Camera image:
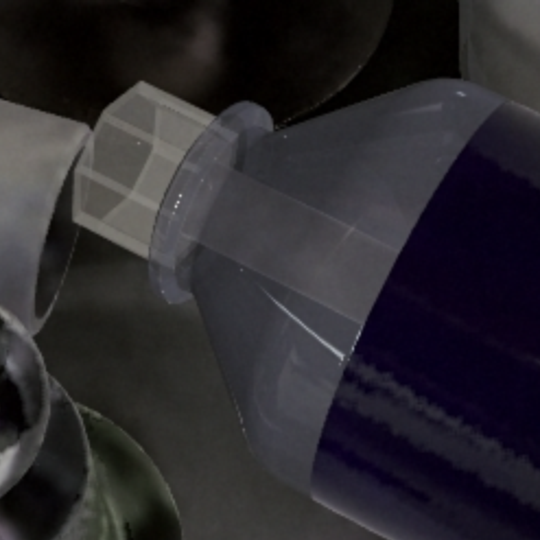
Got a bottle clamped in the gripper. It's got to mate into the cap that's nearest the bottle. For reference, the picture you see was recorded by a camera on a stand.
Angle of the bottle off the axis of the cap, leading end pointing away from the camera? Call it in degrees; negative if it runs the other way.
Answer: 17.1
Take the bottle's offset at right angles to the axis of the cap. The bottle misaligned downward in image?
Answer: No
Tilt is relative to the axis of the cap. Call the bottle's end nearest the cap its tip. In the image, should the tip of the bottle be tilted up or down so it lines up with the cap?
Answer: down
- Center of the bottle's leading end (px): (118, 157)
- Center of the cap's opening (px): (62, 233)
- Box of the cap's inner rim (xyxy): [34, 144, 90, 319]
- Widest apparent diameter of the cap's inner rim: 181 px
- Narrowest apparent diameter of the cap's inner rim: 29 px
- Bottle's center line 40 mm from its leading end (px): (431, 314)
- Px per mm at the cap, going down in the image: 9.1
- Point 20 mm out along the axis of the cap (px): (238, 284)
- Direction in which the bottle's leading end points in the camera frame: [-0.88, -0.45, 0.15]
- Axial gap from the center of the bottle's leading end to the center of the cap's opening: 3.2 mm
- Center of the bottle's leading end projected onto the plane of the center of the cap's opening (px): (91, 149)
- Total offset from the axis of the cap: 10.5 mm
